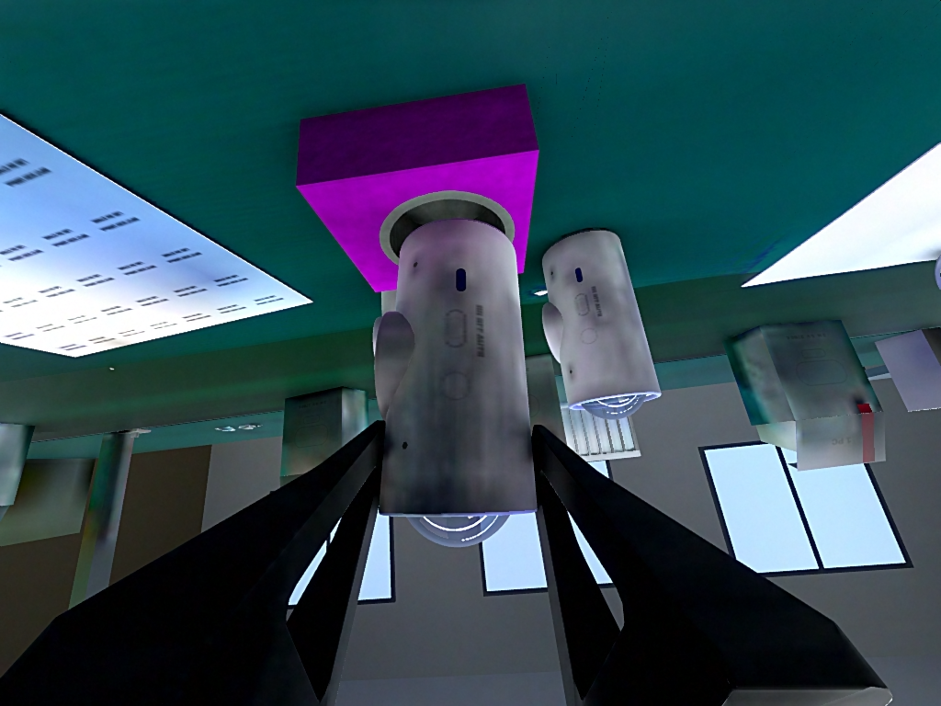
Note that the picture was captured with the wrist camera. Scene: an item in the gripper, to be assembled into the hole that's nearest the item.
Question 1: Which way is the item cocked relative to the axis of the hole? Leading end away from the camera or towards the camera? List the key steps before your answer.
If it were straight, the item would be seen about 57° from end-on
It's seen about 52° from end-on
Its rear end leans 57 - 52 = 5° towards the camera, so its leading end points away from the camera
=> away
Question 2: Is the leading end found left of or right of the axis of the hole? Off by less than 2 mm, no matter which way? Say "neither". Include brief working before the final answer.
Leading end at (458, 259), hole at (448, 241)
Gap along the axis ≈ 8.8 mm
Pushed straight in, it lands at (456, 241)
Its miss has a component of 8.0 px right
Scale that way ≈ 2.35 px/mm
Offset = 8.0 / 2.35 = 3.4 mm
=> right
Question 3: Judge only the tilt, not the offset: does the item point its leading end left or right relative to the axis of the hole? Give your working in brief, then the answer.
Leading end at (458, 259)
50 mm back along its center line: (458, 371)
If it were straight, that would be at (470, 374)
The difference has a component of 11.4 px left
At about 2.72 px/mm, that's 11.4 / 2.72 = 4.2 mm
Its rear end leans asin(4.2 / 50) = 5° that way, so its leading end points right
=> right
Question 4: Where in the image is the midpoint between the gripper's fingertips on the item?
(459, 437)
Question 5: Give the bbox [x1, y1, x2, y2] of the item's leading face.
[400, 215, 515, 291]
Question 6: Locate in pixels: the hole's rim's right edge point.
(505, 236)
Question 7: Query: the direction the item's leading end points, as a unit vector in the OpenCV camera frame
[-0.02, -0.92, 0.39]
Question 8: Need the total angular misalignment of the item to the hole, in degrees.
7 degrees
